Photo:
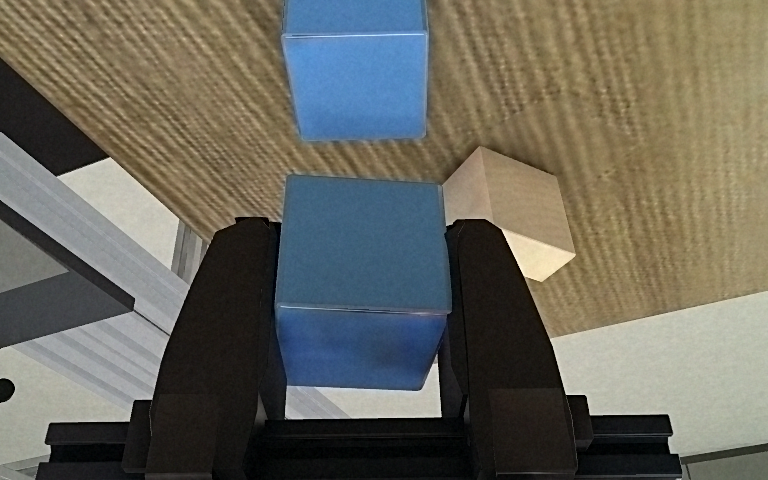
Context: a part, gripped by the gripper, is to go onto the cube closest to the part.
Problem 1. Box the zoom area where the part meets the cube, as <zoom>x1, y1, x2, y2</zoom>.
<zoom>140, 0, 600, 460</zoom>
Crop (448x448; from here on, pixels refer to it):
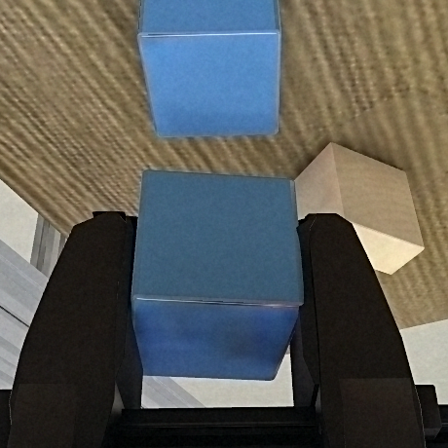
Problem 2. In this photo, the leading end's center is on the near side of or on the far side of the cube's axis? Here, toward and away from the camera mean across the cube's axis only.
far side
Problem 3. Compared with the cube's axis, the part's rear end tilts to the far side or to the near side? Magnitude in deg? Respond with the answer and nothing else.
near side, 1 degree
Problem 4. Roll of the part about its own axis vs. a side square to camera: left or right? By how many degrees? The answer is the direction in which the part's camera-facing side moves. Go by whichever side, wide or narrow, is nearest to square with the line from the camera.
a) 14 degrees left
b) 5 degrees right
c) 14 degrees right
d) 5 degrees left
b
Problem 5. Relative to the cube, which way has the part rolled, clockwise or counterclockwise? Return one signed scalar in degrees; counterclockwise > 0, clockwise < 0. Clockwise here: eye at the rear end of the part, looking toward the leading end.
-8
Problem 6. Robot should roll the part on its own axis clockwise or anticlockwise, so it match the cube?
anticlockwise
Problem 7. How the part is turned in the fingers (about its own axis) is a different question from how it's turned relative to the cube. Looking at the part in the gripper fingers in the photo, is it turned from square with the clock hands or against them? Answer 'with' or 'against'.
with
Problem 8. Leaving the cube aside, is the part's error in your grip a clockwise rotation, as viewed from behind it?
Yes
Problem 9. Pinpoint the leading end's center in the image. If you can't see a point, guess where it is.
[212, 218]
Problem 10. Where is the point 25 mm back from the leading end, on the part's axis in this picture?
[211, 322]
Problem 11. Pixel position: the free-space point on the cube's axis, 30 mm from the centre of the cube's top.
[213, 196]
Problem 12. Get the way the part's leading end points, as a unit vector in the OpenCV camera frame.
[-0.01, -0.79, 0.61]
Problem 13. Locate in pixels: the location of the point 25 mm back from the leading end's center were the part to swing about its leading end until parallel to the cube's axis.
[213, 324]
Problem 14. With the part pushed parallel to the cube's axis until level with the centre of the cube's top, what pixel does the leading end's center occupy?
[211, 126]
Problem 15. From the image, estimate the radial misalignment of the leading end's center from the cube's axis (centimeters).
1.1 cm
